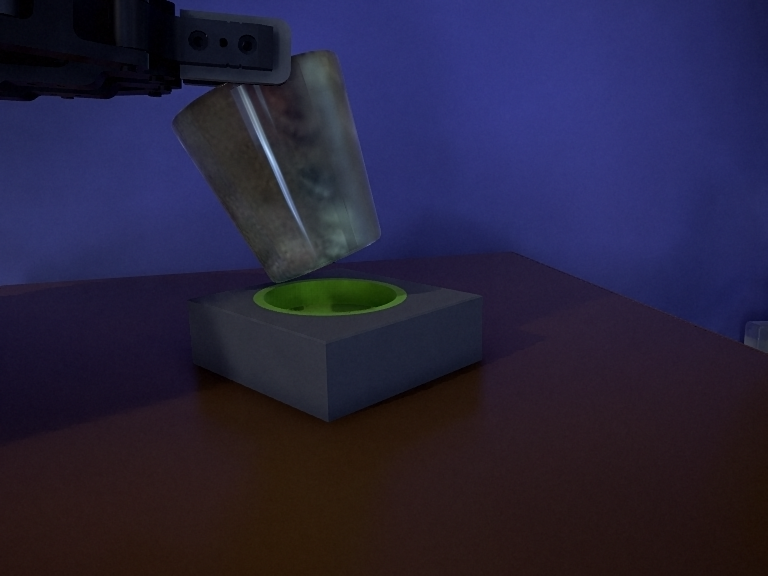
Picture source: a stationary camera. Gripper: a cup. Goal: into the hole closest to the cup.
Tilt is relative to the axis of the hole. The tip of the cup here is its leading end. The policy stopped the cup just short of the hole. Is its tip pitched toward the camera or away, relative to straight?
Its tip is pitched toward the camera.

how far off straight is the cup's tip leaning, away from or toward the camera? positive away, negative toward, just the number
-7°

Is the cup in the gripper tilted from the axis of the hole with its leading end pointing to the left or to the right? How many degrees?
right, 22°
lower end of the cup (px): [328, 260]
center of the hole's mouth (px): [330, 294]
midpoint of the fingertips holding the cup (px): [267, 55]
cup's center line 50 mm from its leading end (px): [279, 150]
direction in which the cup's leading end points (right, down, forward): [0.40, 0.91, 0.13]
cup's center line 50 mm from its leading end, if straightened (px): [323, 140]
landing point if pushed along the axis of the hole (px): [329, 295]
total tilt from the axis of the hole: 23°
